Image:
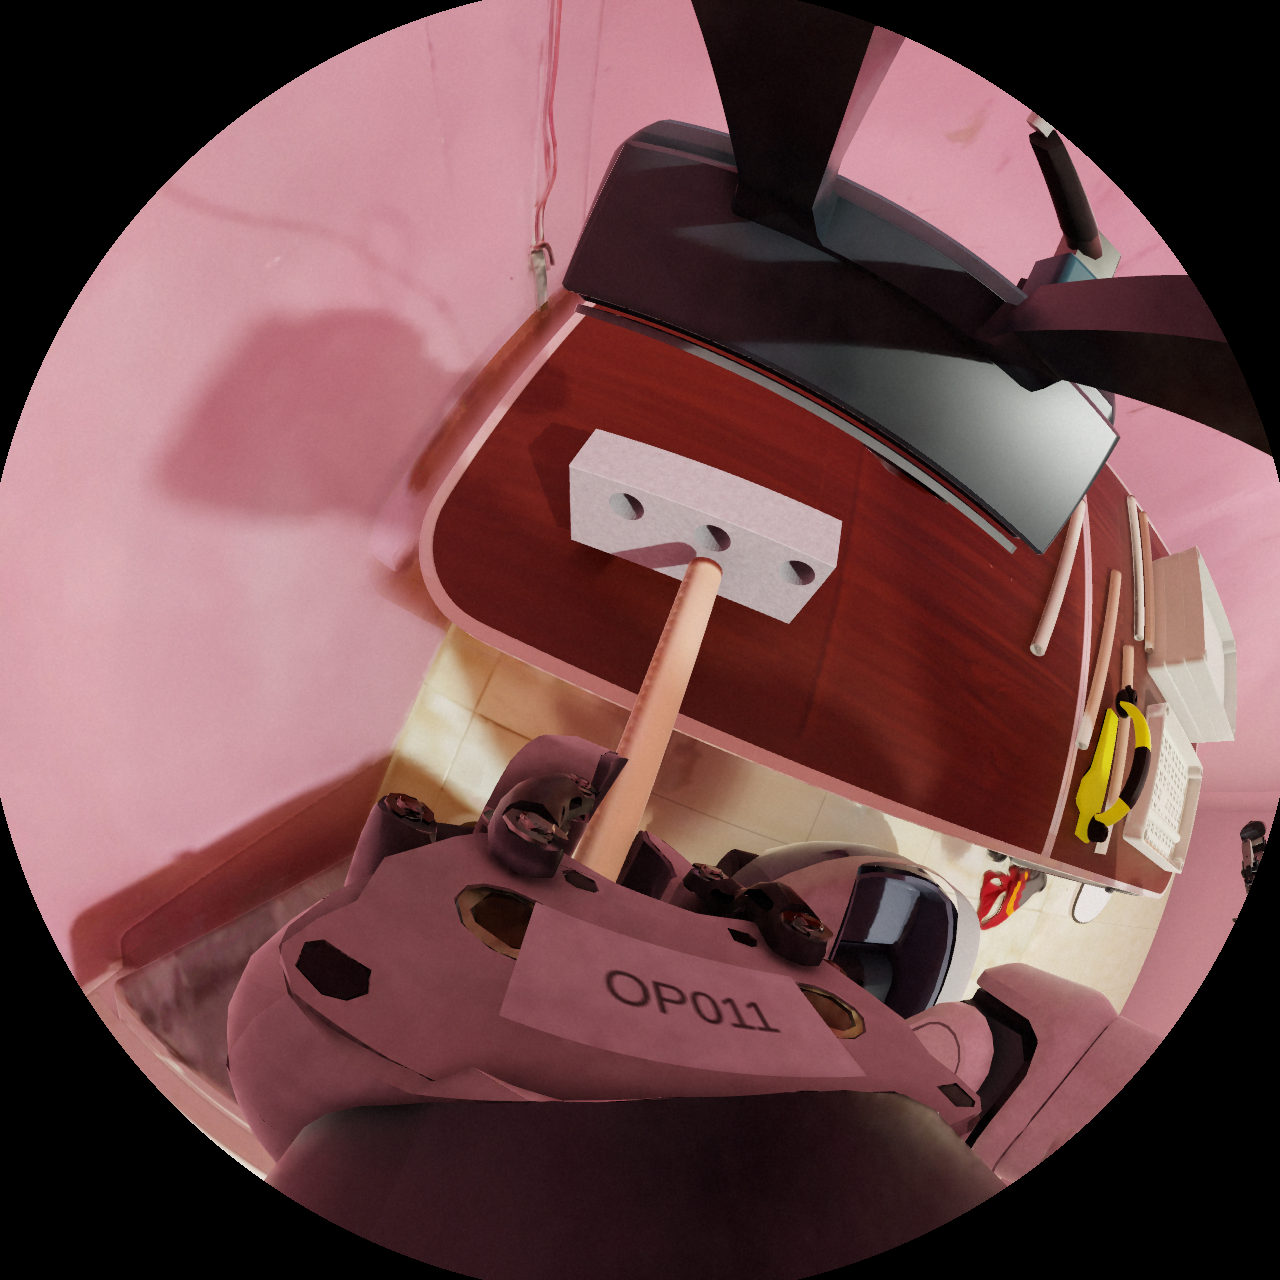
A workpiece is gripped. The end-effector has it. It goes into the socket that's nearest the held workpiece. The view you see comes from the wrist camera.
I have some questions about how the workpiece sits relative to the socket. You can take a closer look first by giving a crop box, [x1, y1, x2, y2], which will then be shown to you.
[620, 450, 850, 680]
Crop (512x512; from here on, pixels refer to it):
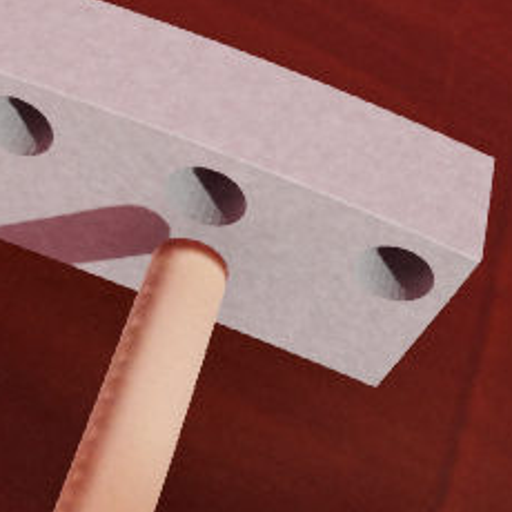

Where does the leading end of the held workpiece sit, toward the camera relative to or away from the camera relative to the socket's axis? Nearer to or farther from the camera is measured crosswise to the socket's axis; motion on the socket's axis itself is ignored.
away

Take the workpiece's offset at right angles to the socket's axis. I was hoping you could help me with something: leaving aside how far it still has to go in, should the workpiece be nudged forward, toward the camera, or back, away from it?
forward

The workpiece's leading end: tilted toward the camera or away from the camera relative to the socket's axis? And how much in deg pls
away, 6°

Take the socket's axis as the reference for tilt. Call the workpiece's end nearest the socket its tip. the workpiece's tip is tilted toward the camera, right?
no

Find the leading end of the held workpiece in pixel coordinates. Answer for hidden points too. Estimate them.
(190, 267)

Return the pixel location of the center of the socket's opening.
(205, 197)

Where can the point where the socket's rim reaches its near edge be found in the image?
(215, 170)

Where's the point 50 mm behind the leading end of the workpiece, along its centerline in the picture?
(115, 480)

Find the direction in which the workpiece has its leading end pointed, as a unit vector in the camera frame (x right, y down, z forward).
[0.33, -0.79, 0.52]

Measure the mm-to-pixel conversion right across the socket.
5.1

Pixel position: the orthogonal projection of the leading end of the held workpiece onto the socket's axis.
(185, 248)

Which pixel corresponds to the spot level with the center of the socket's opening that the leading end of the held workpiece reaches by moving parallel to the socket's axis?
(209, 215)
